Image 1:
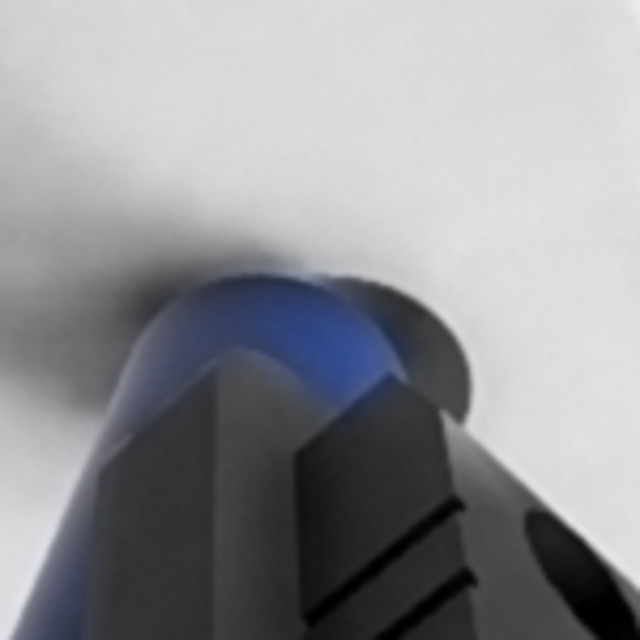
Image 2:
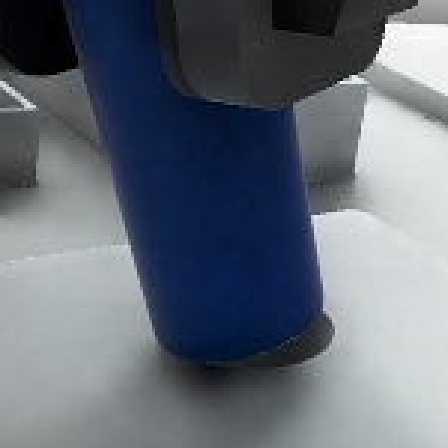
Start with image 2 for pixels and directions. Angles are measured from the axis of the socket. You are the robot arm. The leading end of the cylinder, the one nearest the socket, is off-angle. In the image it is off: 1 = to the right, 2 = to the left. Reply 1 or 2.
1

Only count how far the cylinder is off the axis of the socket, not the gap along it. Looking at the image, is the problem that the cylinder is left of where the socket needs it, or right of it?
It's left of it.

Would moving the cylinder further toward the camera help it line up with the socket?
No

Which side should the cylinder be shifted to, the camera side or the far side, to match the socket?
The far side, 3 mm.

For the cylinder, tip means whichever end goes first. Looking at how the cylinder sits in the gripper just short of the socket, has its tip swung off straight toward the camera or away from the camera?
Its tip has swung 9° away from the camera.

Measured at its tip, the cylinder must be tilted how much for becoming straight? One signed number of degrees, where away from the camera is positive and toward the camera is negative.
-9°

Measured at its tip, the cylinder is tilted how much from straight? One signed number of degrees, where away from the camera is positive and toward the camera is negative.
+9°
